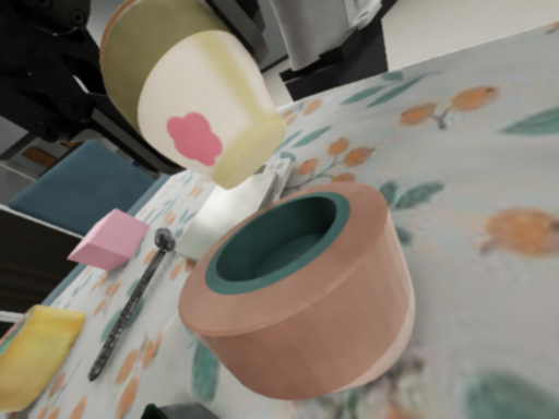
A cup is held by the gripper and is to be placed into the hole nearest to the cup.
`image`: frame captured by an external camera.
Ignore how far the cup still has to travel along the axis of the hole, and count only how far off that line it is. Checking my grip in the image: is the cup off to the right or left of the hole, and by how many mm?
Right, 8.8 mm
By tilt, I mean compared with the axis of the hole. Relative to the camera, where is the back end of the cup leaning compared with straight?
Away from the camera
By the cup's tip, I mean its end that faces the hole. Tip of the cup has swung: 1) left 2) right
2
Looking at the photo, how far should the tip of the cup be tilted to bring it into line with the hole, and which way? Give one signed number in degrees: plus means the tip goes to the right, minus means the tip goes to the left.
-15°
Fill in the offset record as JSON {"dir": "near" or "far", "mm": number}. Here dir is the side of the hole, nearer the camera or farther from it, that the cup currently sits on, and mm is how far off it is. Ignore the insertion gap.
{"dir": "far", "mm": 11.3}
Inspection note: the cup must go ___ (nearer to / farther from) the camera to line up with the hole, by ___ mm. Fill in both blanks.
Nearer to, 11.3 mm
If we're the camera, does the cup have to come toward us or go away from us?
toward us
